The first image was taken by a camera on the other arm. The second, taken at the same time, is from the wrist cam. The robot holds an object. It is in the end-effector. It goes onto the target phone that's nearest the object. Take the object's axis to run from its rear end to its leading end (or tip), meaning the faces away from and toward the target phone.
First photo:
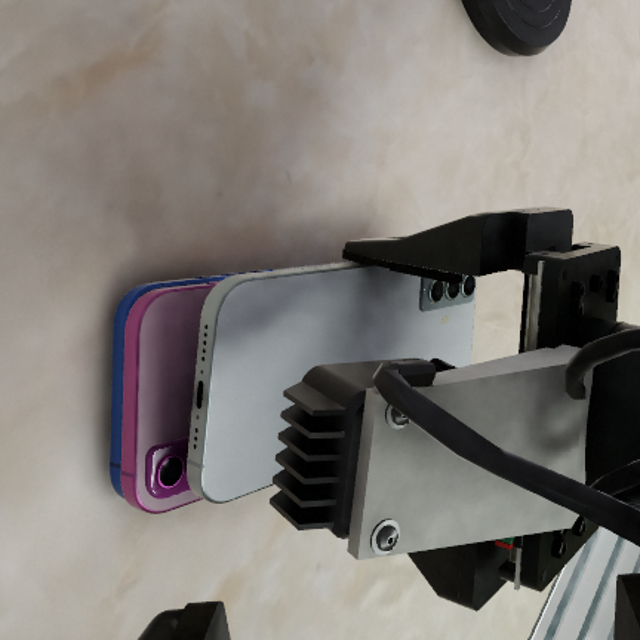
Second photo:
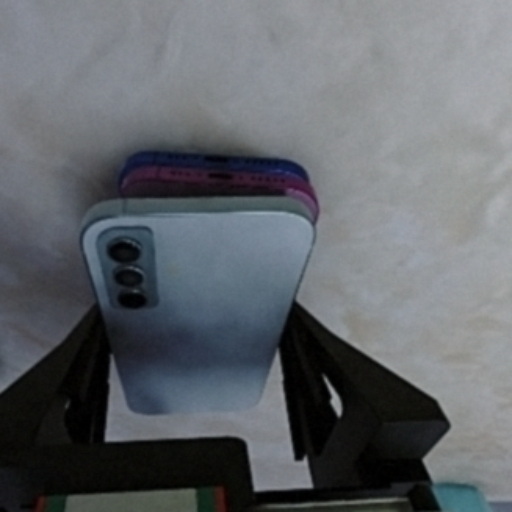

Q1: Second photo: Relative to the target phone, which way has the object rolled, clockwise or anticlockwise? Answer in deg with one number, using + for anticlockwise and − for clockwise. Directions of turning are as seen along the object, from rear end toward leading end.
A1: 0
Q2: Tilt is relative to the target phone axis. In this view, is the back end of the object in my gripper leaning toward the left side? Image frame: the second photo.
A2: No
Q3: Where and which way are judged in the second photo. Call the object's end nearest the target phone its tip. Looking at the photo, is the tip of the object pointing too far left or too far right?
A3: It's pointing too far left.
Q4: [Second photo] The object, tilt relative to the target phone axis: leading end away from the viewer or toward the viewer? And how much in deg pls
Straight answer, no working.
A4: 1° away
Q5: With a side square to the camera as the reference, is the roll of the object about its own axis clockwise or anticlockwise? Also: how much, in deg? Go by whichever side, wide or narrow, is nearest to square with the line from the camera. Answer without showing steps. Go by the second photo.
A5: 3° clockwise
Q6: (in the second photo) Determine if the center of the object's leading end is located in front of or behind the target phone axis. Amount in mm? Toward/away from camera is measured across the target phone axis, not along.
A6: 7.8 mm in front
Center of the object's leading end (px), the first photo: [349, 354]
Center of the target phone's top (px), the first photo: [303, 368]
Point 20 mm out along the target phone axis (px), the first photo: [340, 373]
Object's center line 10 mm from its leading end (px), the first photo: [369, 359]
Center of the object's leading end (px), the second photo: [195, 331]
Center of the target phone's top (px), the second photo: [209, 310]
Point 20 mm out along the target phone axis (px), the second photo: [206, 347]
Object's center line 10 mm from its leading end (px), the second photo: [196, 352]
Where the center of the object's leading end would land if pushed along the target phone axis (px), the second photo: [198, 299]
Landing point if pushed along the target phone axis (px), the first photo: [317, 350]
